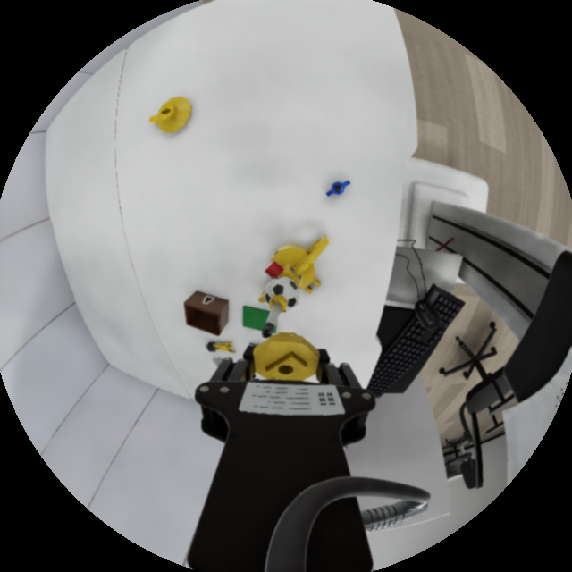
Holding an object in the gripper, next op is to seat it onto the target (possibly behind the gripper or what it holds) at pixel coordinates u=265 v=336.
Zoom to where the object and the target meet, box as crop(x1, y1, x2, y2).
crop(250, 310, 350, 410)
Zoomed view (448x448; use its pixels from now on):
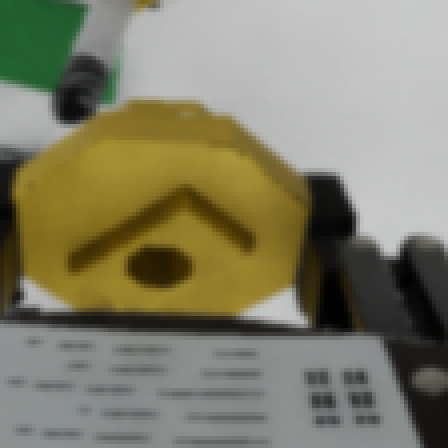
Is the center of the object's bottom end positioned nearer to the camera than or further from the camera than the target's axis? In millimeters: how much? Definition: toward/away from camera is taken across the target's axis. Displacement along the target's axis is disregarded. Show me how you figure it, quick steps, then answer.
Leading end at (162, 156), target at (70, 116)
Gap along the axis ≈ 18.8 mm
Pushed straight on, it lands at (178, 92)
Its miss has a component of 56.2 px nearer to the camera
Scale that way ≈ 3.57 px/mm
Offset = 56.2 / 3.57 = 15.7 mm
Answer: 15.7 mm nearer
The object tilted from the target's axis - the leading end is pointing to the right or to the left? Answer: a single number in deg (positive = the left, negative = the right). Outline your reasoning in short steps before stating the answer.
Leading end at (162, 156)
20 mm back along its center line: (159, 238)
If it were straight, that would be at (141, 237)
The difference has a component of 17.9 px to the right
At about 5.97 px/mm, that's 17.9 / 5.97 = 3.0 mm
Its tail end leans asin(3.0 / 20) = 9° that way, so its leading end points to the left
Answer: 9
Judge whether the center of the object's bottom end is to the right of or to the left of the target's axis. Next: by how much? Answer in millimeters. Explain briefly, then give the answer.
Leading end at (162, 156), target at (70, 116)
Gap along the axis ≈ 18.8 mm
Pushed straight on, it lands at (178, 92)
Its miss has a component of 95.6 px to the right
Scale that way ≈ 4.9 px/mm
Offset = 95.6 / 4.9 = 19.5 mm
Answer: 19.5 mm right
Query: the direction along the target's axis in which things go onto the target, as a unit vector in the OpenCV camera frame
[0.18, -0.46, 0.87]
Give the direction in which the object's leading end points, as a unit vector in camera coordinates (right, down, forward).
[0.02, -0.46, 0.89]
